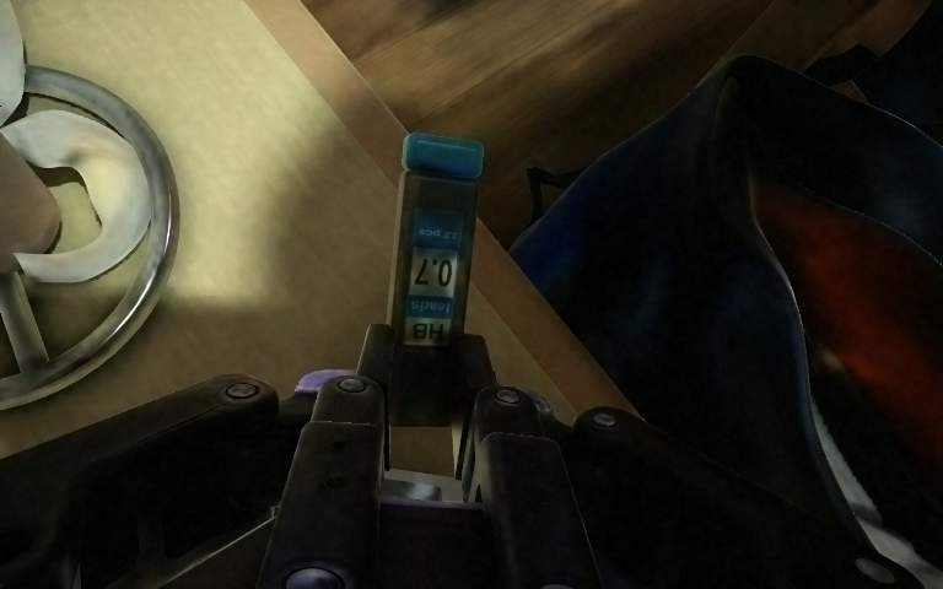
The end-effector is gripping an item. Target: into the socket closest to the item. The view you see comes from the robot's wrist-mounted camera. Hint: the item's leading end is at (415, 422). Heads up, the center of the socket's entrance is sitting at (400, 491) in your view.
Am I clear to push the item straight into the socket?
No. Swing the item's rear end 5 deg right, pivoting on its leading end. Turn it 11 deg clockwise, as seen from its rear end. Then slide it straight in.
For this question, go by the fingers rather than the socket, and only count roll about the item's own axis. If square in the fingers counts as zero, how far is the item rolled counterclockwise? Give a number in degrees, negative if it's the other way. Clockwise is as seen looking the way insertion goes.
12
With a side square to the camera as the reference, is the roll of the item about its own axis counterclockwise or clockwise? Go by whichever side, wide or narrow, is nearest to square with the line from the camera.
counterclockwise
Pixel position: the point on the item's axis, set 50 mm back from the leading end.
(434, 235)
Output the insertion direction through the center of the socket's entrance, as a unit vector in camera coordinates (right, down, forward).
[-0.19, 0.97, 0.11]
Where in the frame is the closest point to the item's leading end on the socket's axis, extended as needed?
(413, 422)
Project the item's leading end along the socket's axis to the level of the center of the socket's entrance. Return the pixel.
(401, 491)
